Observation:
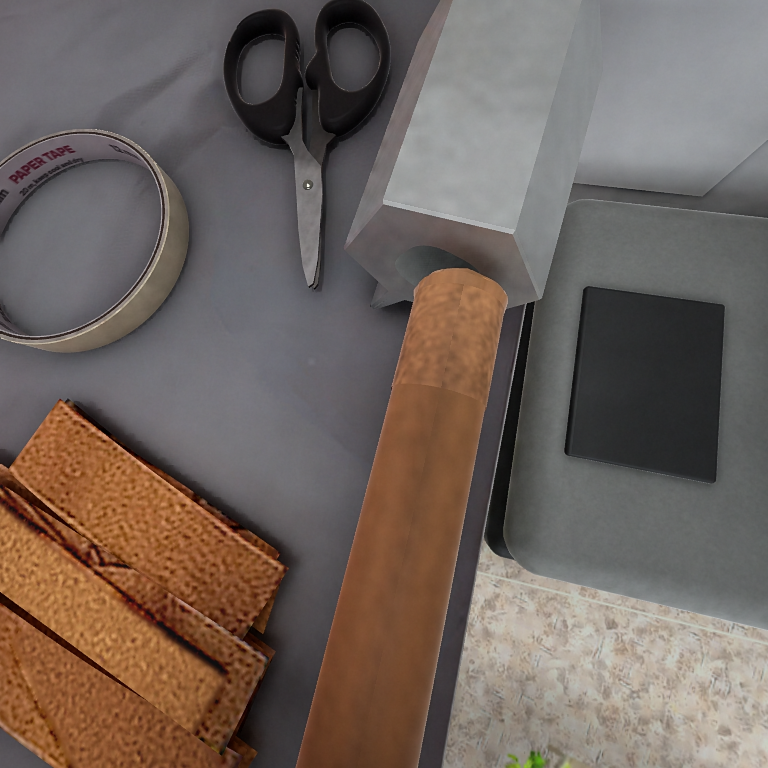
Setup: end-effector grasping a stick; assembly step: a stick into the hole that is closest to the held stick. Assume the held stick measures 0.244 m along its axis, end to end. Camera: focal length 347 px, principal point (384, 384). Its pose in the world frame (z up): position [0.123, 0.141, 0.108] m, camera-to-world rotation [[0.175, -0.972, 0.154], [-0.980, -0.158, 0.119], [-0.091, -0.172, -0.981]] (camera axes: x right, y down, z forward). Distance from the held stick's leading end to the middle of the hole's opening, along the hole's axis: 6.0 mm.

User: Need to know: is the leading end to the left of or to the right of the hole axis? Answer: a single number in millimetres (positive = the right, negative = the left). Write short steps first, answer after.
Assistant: Leading end at (460, 292), hole at (438, 274)
Gap along the axis ≈ 6.0 mm
Pushed straight in, it lands at (468, 266)
Its miss has a component of 26.9 px to the right
Scale that way ≈ 4.64 px/mm
Offset = 26.9 / 4.64 = 5.8 mm
Answer: 5.8

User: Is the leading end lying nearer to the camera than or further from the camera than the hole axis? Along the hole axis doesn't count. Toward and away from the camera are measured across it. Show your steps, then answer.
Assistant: Leading end at (460, 292), hole at (438, 274)
Gap along the axis ≈ 6.0 mm
Pushed straight in, it lands at (468, 266)
Its miss has a component of 15.4 px nearer to the camera
Scale that way ≈ 2.32 px/mm
Offset = 15.4 / 2.32 = 6.6 mm
Answer: nearer

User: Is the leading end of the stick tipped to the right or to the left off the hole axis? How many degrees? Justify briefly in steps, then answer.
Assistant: Leading end at (460, 292)
50 mm back along its center line: (403, 550)
If it were straight, that would be at (386, 538)
The difference has a component of 18.5 px to the right
At about 5.69 px/mm, that's 18.5 / 5.69 = 3.3 mm
Its back end leans asin(3.3 / 50) = 4° that way, so its leading end points to the left
Answer: 4 degrees left

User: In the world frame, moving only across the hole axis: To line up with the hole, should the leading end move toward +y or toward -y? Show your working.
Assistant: Move to the right ≈ -5.8 mm, along [-0.13, -0.99, -0.05]
Move further from the camera ≈ 6.6 mm, along [0.01, 0.05, -1.00]
y: -5.8 × -0.99 + 6.6 × 0.05 = 6.1 mm
Answer: +y

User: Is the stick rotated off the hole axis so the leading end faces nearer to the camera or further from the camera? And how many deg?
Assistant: 5 degrees further

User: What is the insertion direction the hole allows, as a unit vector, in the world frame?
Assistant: [0.99, -0.13, 0.00]

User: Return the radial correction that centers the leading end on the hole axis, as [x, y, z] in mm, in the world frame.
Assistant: [0.8, 6.1, -6.4]

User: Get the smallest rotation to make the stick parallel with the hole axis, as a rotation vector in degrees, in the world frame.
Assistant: [-1, -5, -4]

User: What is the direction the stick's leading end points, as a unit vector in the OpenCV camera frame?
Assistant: [0.25, -0.94, 0.23]

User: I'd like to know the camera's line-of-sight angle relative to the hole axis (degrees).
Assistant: 63
